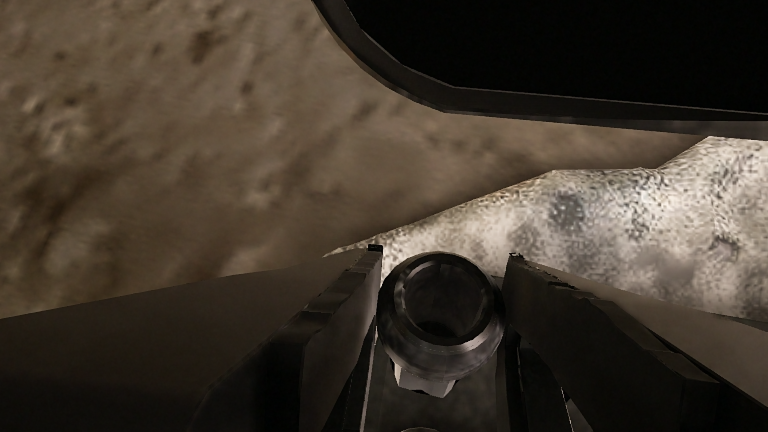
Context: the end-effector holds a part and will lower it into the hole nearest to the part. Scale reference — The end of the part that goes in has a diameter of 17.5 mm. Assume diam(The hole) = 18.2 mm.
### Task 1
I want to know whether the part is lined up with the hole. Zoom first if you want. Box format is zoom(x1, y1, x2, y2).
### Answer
zoom(320, 202, 550, 432)
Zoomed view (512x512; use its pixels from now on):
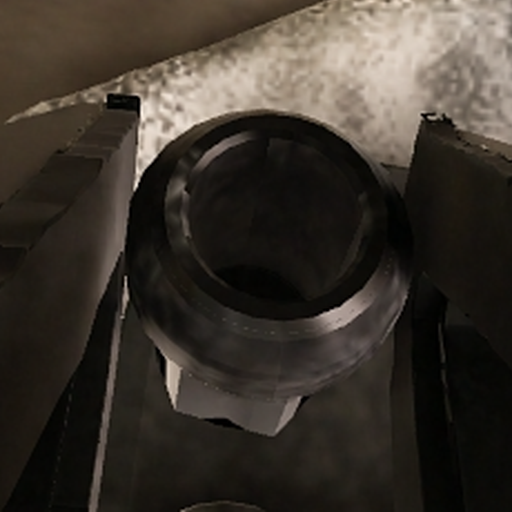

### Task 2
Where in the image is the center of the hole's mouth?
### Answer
[241, 338]

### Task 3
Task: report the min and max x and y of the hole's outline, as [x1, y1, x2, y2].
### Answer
[153, 251, 328, 429]

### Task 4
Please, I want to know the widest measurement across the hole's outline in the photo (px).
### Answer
179

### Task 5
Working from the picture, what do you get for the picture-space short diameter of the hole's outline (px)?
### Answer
173

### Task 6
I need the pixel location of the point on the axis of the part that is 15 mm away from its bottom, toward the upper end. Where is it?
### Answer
[258, 281]

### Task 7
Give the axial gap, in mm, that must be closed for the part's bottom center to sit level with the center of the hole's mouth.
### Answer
Unclear when looking along the axis: probably 18 to 34 mm. A side view would settle it.

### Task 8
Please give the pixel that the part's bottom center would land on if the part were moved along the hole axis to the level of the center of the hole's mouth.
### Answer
[236, 363]

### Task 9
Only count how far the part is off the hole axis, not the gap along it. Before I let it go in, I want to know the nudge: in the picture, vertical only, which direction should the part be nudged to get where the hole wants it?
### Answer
Up

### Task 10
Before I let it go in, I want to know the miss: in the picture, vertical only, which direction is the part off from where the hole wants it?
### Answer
Down

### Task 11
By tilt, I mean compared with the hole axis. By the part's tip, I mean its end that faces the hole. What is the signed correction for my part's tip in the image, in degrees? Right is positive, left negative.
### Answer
4°

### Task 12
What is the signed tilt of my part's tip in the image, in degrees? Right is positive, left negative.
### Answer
-4°

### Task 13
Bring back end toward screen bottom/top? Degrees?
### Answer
Toward screen bottom, 13°
